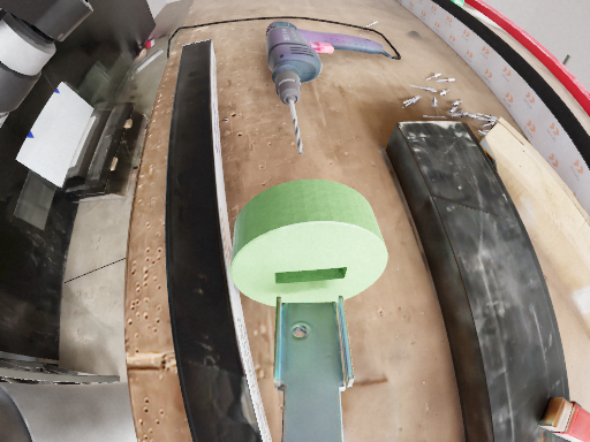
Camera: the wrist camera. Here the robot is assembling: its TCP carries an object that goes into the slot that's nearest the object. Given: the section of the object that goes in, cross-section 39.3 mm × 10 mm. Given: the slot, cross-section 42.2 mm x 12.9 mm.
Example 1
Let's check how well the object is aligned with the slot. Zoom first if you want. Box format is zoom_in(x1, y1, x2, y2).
zoom_in(200, 222, 420, 442)
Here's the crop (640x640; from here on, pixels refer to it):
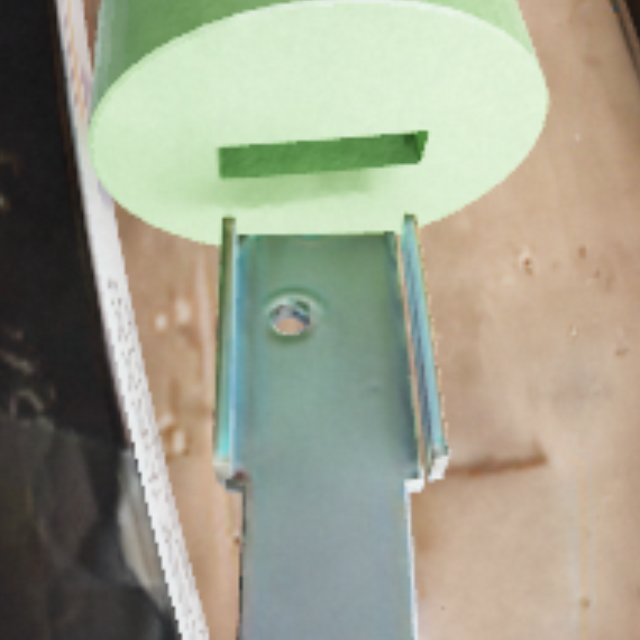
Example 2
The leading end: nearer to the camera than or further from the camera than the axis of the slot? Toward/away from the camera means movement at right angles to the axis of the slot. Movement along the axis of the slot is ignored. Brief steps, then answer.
Leading end at (318, 227), slot at (322, 156)
Gap along the axis ≈ 10.1 mm
Pushed straight in, it lands at (313, 185)
Its miss has a component of 27.7 px further from the camera
Scale that way ≈ 2.39 px/mm
Offset = 27.7 / 2.39 = 11.6 mm
Answer: further
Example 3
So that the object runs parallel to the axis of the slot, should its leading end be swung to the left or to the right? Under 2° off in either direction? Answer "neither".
left
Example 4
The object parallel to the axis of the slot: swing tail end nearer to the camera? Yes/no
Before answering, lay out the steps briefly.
If it were straight, the object would be seen about 64° from end-on
It's seen about 50° from end-on
Its tail end leans 64 - 50 = 14° nearer to the camera, so its leading end points further from the camera
Answer: no
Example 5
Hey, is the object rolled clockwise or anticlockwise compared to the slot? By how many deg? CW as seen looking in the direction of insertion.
anticlockwise, 1°
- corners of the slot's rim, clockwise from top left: (214, 146), (430, 130), (421, 163), (218, 179)
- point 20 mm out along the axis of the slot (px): (333, 246)
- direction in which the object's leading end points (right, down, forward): [0.01, -0.55, 0.83]
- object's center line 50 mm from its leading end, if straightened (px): (346, 466)
